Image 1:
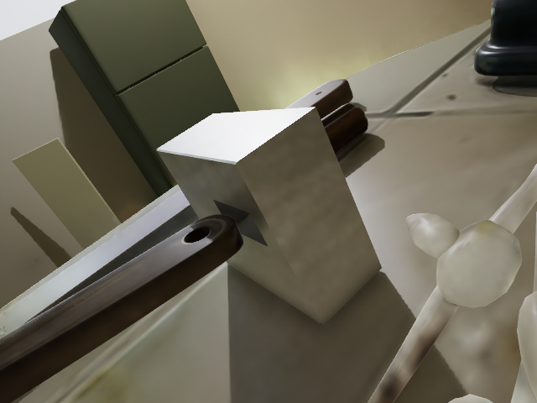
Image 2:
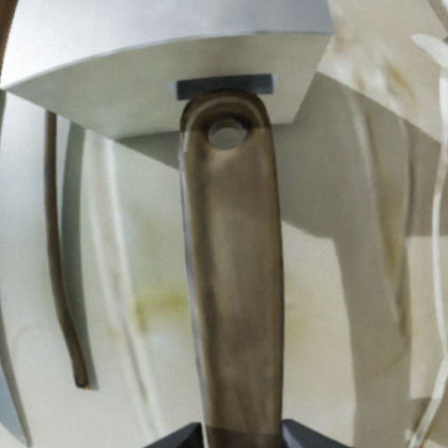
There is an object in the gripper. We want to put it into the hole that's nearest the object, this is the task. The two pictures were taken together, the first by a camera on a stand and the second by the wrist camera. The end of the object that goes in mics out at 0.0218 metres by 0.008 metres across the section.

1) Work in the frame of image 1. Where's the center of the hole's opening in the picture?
(238, 221)

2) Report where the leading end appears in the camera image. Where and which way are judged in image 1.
(233, 225)

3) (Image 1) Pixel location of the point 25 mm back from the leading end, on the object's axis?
(168, 266)

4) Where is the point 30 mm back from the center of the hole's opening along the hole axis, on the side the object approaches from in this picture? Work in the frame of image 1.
(164, 278)

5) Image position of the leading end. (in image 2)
(223, 94)

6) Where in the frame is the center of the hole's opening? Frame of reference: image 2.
(222, 87)

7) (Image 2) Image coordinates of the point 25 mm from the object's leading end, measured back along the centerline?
(228, 187)

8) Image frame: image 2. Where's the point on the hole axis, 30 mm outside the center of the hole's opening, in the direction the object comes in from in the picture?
(227, 200)

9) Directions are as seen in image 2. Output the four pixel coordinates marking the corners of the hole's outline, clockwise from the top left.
(164, 82), (277, 73), (273, 94), (176, 101)

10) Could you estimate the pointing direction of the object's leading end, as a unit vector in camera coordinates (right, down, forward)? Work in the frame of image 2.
[-0.05, -1.00, -0.02]

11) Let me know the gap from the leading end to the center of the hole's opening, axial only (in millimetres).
2

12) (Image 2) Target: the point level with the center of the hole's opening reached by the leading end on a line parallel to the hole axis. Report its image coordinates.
(223, 86)

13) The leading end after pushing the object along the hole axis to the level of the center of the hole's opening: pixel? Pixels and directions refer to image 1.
(238, 221)

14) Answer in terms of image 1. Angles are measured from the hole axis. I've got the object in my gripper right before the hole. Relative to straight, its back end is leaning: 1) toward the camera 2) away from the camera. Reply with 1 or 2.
1

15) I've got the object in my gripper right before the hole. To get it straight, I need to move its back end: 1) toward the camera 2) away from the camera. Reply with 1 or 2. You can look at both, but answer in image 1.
2

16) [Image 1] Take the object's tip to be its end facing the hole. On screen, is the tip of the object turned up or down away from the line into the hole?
down

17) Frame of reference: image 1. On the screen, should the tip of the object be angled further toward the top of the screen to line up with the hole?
Yes

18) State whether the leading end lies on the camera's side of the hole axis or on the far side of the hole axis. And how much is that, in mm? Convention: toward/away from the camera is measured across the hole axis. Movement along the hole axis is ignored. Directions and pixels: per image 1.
0 mm

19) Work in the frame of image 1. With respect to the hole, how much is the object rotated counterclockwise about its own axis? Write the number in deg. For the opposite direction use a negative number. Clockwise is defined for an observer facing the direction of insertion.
-1.4

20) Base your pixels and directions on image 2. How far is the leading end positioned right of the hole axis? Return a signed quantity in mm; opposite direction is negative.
0
